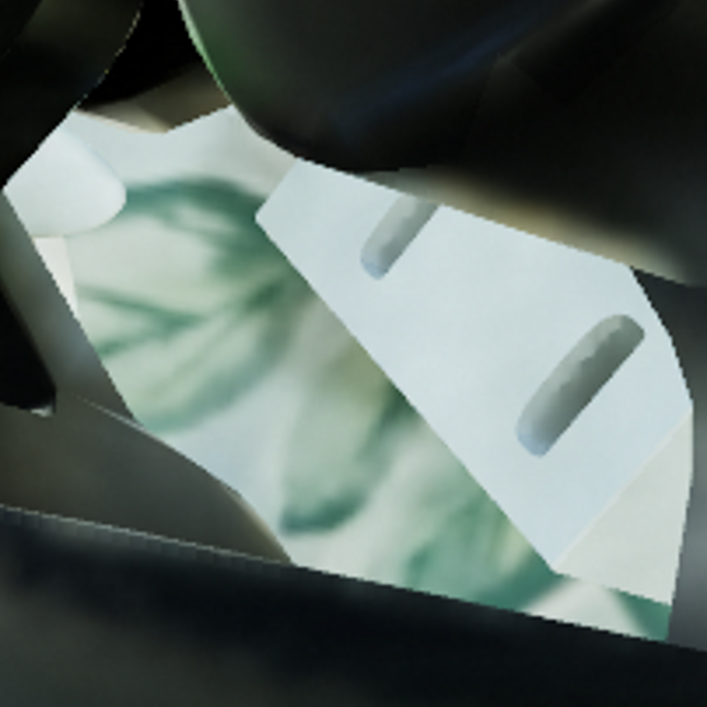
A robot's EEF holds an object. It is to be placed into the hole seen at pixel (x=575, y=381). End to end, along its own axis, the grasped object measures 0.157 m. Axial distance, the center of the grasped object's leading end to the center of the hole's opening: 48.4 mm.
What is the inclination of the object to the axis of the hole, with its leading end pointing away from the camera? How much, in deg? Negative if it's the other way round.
-15

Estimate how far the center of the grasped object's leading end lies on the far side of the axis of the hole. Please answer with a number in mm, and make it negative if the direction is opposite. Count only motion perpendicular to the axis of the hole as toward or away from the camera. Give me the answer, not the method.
+9

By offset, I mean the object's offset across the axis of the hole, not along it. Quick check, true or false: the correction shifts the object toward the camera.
True

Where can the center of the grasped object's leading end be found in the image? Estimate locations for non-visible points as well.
[121, 204]

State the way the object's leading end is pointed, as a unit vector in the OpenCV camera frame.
[0.88, 0.32, 0.35]

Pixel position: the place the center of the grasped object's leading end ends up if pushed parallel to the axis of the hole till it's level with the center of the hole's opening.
[492, 352]

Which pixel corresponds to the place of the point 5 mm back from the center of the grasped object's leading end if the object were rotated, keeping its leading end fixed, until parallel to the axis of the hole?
[73, 186]
